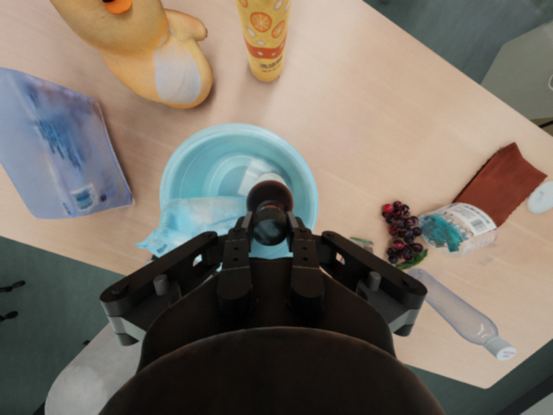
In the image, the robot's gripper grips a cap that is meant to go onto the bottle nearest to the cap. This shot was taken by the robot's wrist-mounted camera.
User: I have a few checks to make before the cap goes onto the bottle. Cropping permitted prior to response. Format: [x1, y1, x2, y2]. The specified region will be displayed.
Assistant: [230, 150, 330, 250]
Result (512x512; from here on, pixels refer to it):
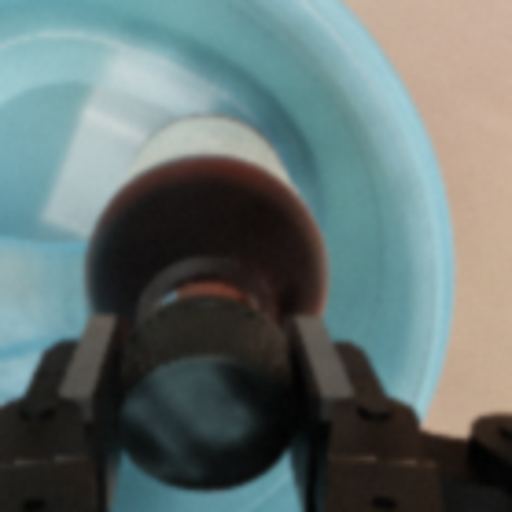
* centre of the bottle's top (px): (206, 326)
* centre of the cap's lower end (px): (206, 366)
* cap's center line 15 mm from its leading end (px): (206, 419)
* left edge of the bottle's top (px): (134, 325)
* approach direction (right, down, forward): [-0.03, -0.30, 0.95]
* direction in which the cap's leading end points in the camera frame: [-0.03, -0.52, 0.85]
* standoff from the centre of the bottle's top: 36 mm
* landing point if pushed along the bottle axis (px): (207, 304)
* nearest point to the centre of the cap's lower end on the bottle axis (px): (205, 392)
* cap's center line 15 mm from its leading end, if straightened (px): (205, 401)
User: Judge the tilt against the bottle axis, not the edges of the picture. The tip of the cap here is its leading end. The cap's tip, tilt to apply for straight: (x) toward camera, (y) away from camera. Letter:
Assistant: y
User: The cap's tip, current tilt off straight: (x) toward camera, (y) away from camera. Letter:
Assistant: x
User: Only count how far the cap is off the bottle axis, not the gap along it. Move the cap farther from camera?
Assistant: Yes
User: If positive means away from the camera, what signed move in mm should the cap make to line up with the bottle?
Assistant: +5 mm
